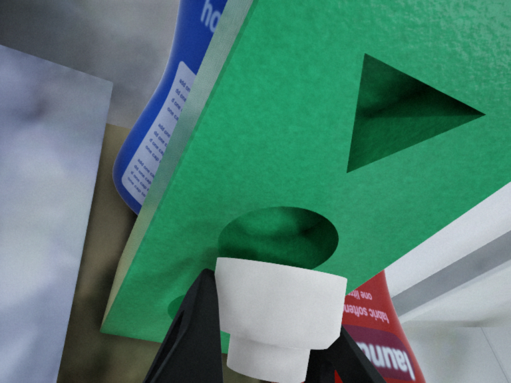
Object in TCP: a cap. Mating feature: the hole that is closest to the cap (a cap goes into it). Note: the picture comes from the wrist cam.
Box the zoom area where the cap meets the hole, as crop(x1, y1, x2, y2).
crop(90, 103, 370, 383)
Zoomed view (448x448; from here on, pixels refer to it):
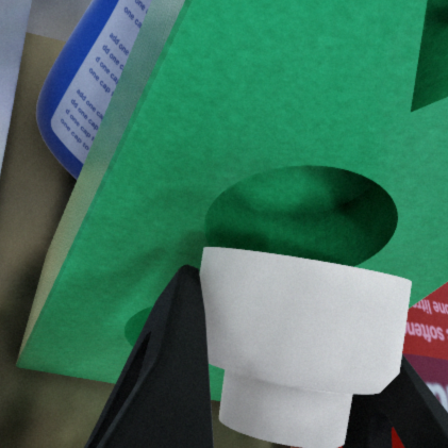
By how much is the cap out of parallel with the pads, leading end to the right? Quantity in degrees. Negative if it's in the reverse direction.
-10
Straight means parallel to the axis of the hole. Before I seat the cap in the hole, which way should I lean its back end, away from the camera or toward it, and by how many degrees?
Toward the camera, by 27 degrees.
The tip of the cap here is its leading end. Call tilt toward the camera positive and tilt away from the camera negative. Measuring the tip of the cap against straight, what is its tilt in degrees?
+27°
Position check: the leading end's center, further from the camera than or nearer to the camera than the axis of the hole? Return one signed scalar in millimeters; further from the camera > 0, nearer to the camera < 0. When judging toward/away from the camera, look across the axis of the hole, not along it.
-7
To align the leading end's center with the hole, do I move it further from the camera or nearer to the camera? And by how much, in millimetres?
Further, 7 mm
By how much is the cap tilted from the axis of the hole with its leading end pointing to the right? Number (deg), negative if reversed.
11
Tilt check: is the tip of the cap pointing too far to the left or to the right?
right
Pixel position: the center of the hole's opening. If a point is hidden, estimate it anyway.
(299, 228)
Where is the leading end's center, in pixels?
(305, 264)
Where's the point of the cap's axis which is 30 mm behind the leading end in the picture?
(282, 411)
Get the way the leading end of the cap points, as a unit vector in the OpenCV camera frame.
[0.17, -0.96, 0.24]
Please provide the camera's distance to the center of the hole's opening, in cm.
14.9 cm
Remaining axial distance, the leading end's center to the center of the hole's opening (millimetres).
14 mm
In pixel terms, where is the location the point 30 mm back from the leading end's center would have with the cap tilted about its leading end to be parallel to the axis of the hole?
(311, 407)
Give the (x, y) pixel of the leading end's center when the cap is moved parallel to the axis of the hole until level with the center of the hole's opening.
(302, 213)
